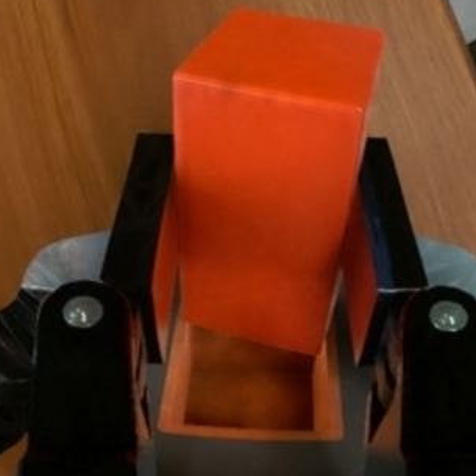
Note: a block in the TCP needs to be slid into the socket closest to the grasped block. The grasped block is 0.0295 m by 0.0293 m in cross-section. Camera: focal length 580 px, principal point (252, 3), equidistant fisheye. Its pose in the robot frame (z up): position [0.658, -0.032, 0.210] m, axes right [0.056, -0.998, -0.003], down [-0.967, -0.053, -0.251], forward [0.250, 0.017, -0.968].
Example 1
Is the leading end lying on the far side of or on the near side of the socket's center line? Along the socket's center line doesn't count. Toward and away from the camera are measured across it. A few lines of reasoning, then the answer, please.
Leading end at (268, 292), socket at (253, 367)
Gap along the axis ≈ 10.4 mm
Pushed straight in, it lands at (266, 320)
Its miss has a component of 47.9 px to the far side
Scale that way ≈ 3.43 px/mm
Offset = 47.9 / 3.43 = 14.0 mm
Answer: far side

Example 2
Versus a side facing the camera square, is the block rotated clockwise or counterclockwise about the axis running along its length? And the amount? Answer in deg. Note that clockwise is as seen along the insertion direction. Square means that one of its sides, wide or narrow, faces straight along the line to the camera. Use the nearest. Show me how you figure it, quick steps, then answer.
Across its leading end, its midline runs from (206, 275) to (334, 307)
Square to the camera, that would run from (202, 285) to (335, 296)
So it's rolled about 12° clockwise
Answer: 12° clockwise

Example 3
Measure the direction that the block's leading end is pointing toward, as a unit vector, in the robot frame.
[-0.81, 0.00, -0.58]

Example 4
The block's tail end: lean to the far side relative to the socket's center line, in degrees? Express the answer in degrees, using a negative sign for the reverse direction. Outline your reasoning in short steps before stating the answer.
If it were straight, the block would be seen about 42° from end-on
It's seen about 40° from end-on
Its tail end leans 42 - 40 = 2° to the near side, so its leading end points to the far side
Answer: -2

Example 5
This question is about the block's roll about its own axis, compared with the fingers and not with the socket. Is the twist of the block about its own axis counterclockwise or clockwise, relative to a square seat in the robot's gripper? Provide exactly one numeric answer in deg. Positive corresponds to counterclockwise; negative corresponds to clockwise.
-18

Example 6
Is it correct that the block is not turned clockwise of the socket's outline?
No

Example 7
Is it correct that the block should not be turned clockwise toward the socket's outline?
Yes

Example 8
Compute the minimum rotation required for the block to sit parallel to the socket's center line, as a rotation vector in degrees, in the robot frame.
[0, 1, 0]

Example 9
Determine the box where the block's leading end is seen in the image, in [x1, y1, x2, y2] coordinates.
[180, 234, 346, 359]

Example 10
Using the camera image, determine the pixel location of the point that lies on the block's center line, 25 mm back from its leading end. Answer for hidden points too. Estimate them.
(276, 210)

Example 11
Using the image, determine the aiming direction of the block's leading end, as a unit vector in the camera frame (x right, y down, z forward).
[-0.04, 0.93, 0.36]

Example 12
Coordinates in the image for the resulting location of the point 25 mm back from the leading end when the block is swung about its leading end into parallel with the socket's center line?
(276, 208)

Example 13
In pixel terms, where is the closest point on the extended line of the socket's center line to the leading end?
(256, 340)
